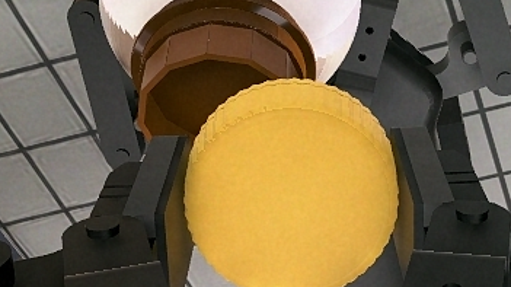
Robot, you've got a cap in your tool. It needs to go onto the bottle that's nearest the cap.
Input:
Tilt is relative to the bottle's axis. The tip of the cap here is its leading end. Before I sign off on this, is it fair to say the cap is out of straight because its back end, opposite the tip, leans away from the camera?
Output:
No

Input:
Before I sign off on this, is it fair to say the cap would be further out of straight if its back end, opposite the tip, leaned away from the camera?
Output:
No

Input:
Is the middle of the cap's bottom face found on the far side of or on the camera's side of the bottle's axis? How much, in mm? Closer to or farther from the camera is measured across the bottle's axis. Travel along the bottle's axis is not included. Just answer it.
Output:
4.0 mm to the camera's side
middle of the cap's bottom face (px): [292, 176]
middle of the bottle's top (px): [219, 118]
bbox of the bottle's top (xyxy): [137, 54, 299, 175]
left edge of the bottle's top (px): [136, 113]
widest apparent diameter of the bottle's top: 162 px
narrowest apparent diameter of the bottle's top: 119 px
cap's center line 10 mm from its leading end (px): [291, 198]
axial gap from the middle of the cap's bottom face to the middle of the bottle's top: 19.7 mm
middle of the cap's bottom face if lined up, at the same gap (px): [211, 187]
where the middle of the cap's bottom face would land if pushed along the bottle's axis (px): [293, 108]
